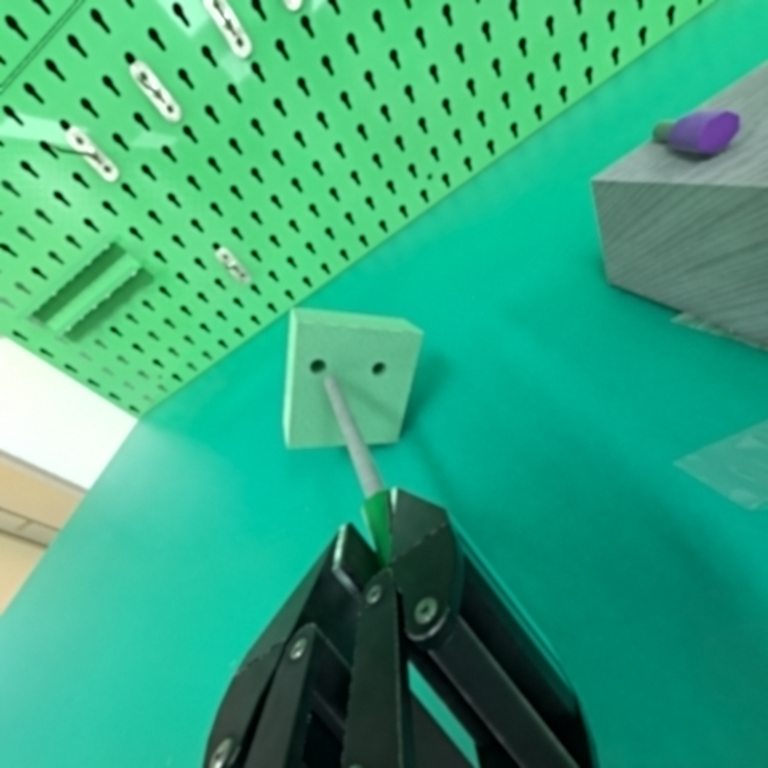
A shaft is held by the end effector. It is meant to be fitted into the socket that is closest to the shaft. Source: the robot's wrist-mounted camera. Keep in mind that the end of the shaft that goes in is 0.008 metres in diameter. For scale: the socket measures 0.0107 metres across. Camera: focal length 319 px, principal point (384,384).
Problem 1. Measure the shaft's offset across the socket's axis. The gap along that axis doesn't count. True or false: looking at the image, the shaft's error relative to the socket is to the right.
True

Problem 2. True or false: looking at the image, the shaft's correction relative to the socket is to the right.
False

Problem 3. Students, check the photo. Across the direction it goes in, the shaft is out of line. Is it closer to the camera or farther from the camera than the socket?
Farther

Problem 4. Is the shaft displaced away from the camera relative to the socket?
Yes

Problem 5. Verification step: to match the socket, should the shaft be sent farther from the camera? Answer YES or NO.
NO

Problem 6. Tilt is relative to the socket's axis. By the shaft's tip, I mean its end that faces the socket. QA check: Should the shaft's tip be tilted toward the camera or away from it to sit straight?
The tip should be tilted 6° away from the camera.

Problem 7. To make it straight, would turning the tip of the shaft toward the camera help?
No

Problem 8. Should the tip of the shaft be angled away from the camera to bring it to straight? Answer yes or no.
yes
